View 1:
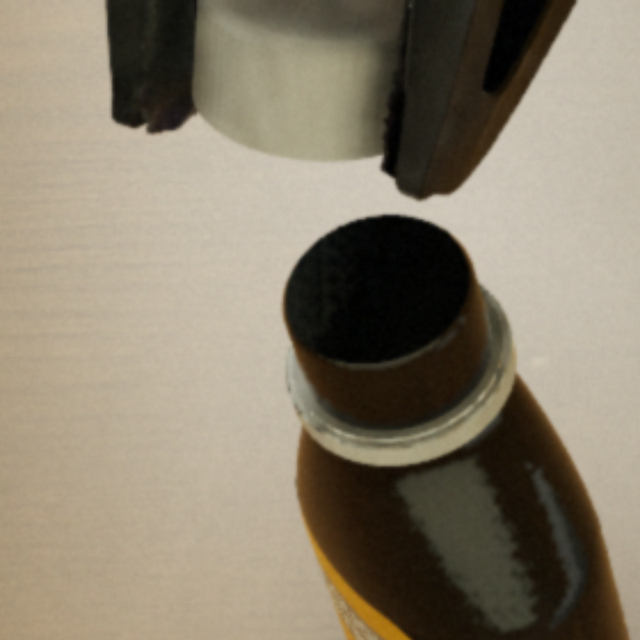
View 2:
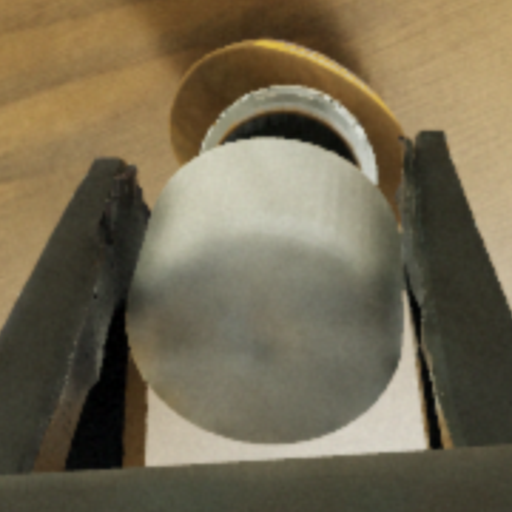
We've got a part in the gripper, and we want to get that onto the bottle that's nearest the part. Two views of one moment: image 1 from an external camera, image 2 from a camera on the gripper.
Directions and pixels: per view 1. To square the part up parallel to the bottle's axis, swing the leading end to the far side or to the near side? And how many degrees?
far side, 16 degrees
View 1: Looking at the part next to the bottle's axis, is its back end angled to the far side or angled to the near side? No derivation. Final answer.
far side
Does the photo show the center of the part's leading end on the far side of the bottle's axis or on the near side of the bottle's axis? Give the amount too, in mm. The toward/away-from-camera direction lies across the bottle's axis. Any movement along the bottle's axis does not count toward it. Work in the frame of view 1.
far side, 0.3 mm
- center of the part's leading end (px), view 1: (318, 97)
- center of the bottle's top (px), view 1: (377, 288)
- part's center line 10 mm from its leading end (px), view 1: (321, 25)
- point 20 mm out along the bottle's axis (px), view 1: (346, 190)
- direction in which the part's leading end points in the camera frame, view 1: [-0.03, 0.83, 0.55]
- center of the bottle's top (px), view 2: (283, 193)
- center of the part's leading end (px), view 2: (273, 249)
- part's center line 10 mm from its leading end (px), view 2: (266, 305)
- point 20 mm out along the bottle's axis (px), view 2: (278, 218)
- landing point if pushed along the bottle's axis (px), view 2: (284, 195)
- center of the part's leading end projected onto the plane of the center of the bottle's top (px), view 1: (377, 286)
